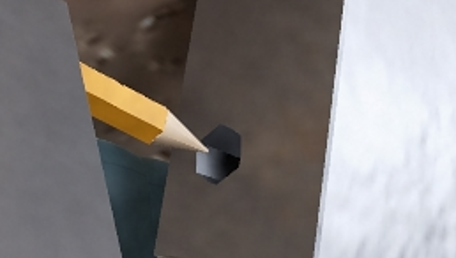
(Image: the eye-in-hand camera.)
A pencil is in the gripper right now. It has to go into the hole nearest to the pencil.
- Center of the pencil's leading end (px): [207, 151]
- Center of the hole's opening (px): [218, 154]
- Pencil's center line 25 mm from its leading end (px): [92, 92]
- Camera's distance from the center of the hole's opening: 15.3 cm
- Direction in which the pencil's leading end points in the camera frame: [0.83, 0.43, 0.35]
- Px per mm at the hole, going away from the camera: 4.1
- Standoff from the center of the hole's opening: 4 mm
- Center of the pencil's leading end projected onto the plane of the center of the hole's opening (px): [223, 157]
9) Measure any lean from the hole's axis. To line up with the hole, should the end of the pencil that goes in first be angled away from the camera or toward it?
away
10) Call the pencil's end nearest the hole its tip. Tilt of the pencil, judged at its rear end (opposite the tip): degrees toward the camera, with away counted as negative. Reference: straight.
-9°
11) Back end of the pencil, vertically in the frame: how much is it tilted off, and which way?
6°, up
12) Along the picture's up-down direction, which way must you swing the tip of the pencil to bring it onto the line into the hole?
Upward
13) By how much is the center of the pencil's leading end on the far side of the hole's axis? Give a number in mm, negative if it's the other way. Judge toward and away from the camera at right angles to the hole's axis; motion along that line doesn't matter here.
-2
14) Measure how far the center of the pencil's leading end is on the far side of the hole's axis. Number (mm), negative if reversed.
-2
